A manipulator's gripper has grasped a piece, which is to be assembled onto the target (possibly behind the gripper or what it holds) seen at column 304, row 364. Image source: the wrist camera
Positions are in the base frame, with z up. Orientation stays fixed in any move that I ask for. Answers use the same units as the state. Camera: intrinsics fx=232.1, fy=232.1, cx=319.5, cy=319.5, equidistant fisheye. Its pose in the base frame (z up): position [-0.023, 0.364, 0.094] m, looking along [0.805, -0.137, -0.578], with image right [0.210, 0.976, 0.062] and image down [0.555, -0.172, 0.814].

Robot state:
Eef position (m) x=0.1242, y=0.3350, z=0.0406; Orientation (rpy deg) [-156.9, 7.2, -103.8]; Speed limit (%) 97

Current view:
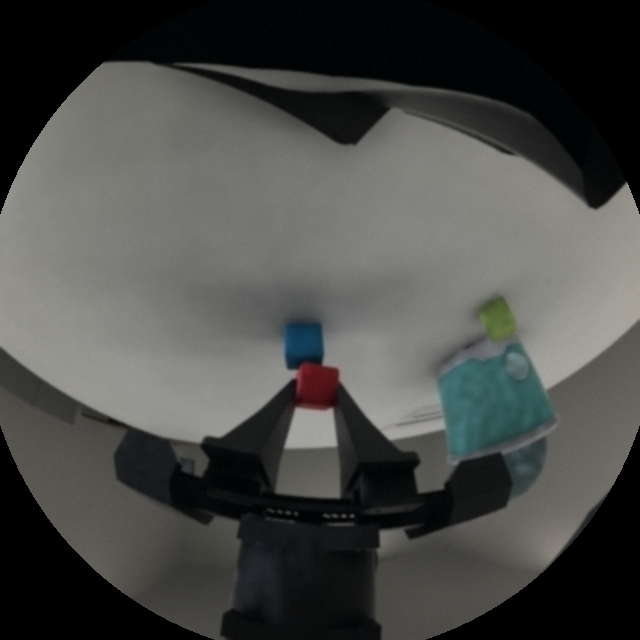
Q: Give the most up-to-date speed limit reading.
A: 97%
